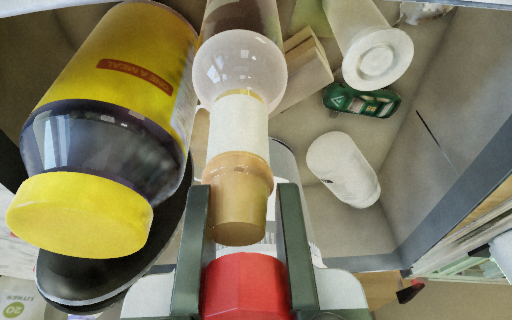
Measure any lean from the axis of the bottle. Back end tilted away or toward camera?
toward

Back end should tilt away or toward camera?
away

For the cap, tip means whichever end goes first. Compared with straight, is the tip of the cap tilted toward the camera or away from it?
The tip is tilted 8° away from the camera.

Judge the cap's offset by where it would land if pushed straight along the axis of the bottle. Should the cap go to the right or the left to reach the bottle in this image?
The left

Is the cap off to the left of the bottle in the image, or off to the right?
It's off to the right.

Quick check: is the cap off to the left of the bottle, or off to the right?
It's off to the right.
